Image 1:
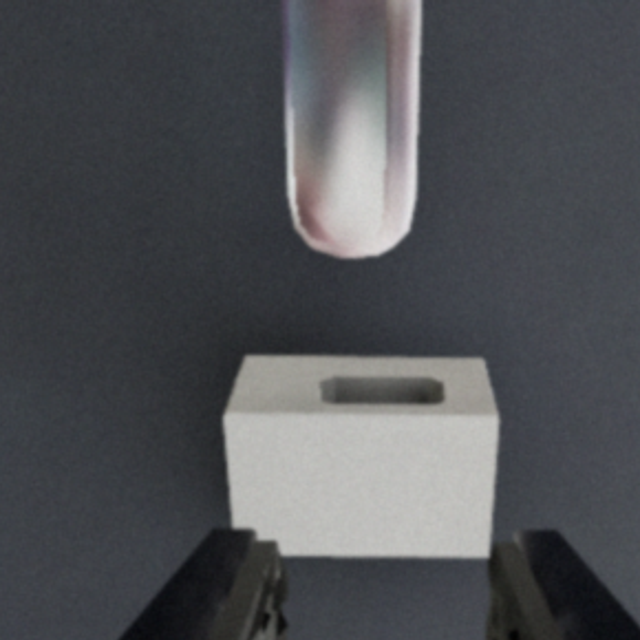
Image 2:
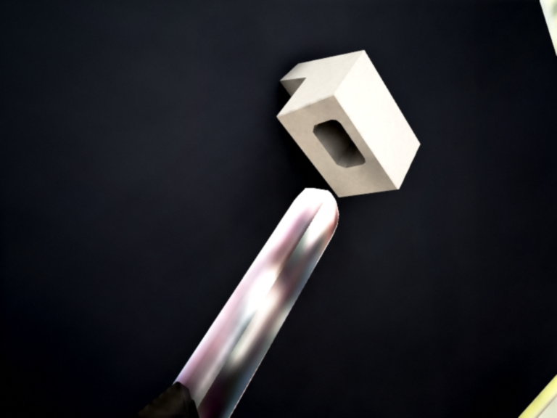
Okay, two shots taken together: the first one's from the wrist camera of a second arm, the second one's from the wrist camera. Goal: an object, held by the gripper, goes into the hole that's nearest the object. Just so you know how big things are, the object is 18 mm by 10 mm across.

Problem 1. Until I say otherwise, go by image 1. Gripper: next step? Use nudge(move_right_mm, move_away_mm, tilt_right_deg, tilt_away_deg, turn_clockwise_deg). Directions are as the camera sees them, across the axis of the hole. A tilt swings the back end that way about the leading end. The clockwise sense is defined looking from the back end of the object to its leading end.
nudge(4.8, 3.2, 0, -1, -20)

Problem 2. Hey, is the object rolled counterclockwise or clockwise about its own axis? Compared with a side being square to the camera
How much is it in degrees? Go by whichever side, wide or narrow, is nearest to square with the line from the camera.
Clockwise, 21.7 degrees
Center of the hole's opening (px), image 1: (381, 390)
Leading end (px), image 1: (351, 253)
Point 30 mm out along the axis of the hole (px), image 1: (382, 199)
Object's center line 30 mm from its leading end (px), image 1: (351, 25)
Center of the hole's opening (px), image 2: (338, 145)
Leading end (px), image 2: (325, 198)
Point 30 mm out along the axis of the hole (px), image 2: (300, 205)
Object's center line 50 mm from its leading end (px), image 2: (245, 330)
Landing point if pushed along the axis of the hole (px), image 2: (352, 153)
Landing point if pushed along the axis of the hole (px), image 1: (353, 396)
